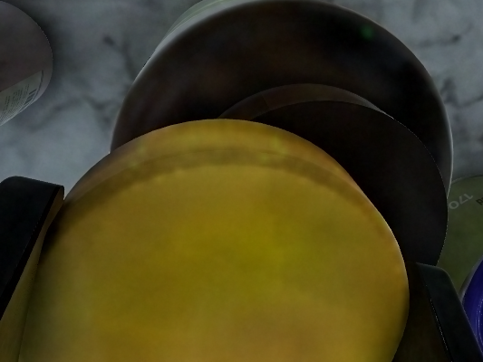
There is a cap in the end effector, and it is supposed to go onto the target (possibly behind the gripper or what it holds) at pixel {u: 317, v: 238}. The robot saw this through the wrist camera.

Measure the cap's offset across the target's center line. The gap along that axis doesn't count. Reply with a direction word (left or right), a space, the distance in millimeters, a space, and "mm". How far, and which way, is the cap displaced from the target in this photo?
left 17.6 mm
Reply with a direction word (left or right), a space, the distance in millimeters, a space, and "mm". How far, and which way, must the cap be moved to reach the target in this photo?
right 17.6 mm
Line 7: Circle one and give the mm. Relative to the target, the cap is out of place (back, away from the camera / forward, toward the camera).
Back, away from the camera, 0.7 mm
